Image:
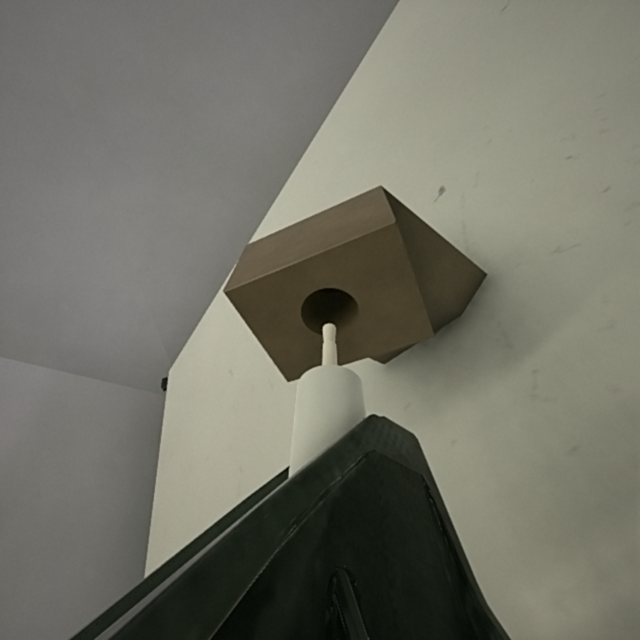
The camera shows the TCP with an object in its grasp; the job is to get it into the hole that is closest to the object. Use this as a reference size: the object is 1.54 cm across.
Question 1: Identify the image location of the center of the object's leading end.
[329, 326]
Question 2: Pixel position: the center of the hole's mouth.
[329, 313]
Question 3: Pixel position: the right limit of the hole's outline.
[359, 313]
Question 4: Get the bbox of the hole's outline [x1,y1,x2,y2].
[300, 288, 359, 336]
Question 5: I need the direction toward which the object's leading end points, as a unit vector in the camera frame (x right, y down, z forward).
[0.01, -0.57, 0.82]
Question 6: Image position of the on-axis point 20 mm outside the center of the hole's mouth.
[329, 352]
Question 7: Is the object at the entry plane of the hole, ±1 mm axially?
no
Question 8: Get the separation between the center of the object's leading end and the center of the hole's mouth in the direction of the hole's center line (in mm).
14.3 mm
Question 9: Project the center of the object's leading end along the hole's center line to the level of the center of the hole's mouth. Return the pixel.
[329, 300]
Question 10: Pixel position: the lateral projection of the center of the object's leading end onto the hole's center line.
[329, 340]
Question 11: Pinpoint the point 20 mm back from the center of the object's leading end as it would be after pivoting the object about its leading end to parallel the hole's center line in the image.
[328, 375]
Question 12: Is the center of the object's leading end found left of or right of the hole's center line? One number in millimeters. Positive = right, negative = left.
-0.1
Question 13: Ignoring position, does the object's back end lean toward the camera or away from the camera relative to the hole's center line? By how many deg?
0°
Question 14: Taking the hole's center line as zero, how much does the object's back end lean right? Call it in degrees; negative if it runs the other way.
1
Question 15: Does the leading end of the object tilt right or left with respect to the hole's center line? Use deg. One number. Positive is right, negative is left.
-1
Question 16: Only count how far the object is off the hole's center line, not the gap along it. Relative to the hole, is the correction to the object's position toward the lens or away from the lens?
Away from the lens
